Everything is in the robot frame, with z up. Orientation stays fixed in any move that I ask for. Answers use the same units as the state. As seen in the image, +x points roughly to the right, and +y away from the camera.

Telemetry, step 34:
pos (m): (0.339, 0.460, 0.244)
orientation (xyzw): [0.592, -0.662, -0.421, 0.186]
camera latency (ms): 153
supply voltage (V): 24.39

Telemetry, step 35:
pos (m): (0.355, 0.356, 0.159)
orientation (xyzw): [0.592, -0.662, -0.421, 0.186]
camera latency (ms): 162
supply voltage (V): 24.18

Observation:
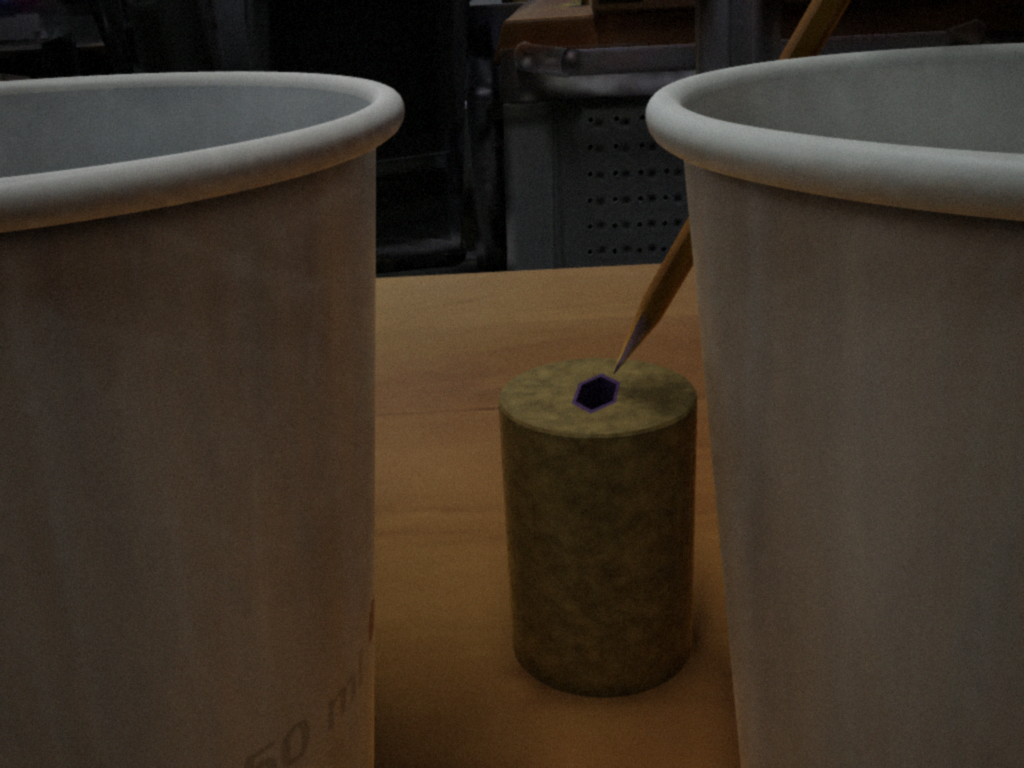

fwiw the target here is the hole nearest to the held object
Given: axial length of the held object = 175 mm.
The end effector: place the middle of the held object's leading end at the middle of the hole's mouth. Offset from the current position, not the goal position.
(-0.003, 0.000, -0.003)
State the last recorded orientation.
[0.592, -0.662, -0.421, 0.186]
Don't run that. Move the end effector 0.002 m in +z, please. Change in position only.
(0.000, 0.000, 0.002)
